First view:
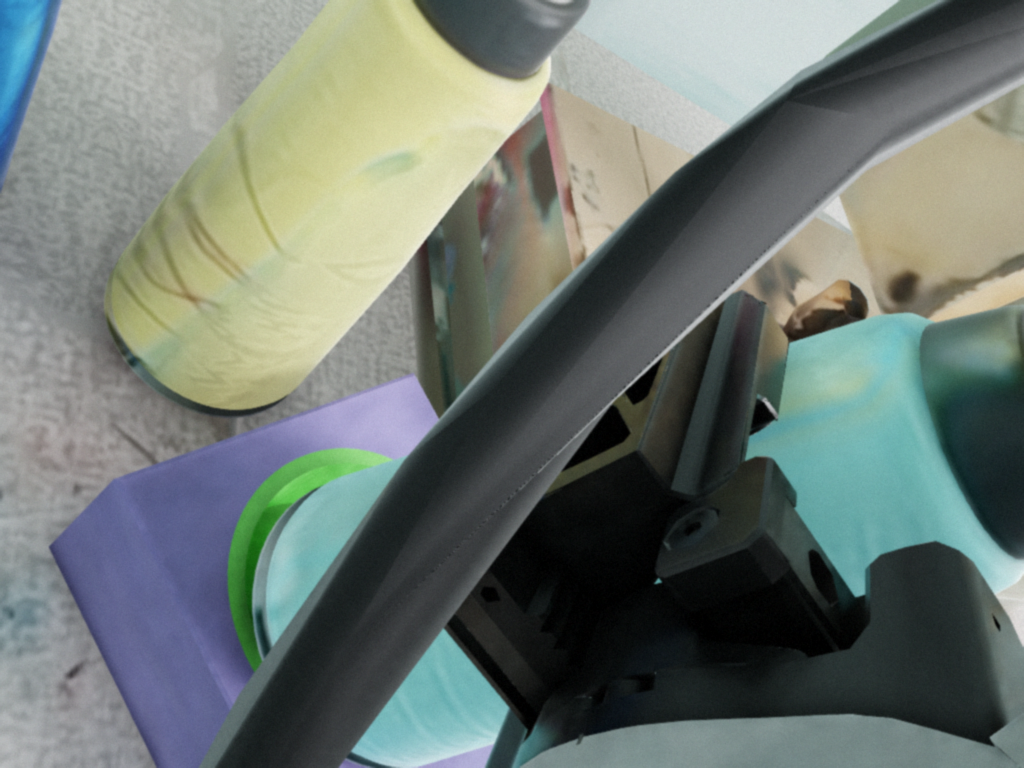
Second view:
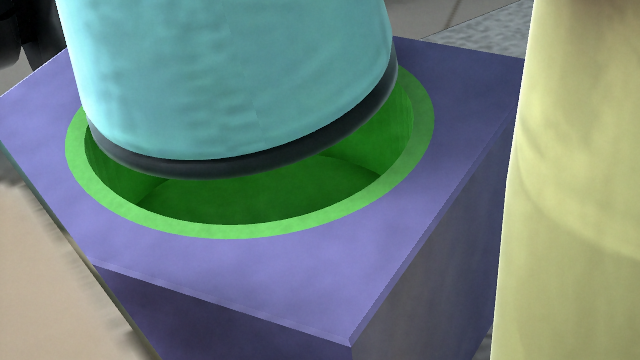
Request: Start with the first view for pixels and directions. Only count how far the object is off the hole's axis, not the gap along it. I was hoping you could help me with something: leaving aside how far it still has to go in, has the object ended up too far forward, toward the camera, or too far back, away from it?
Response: forward
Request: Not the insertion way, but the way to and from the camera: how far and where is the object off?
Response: 6 mm too close to the camera
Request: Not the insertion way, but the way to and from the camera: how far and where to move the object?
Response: 6 mm farther from the camera
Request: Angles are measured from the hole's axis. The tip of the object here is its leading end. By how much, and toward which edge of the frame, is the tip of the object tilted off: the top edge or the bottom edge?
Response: 6° toward the top edge
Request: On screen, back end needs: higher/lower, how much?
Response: Higher, 6°
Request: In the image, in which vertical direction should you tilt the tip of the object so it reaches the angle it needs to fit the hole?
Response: Down
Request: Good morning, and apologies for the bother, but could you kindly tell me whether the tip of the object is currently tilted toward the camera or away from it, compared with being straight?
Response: Toward
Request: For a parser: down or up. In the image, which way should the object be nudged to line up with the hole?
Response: up
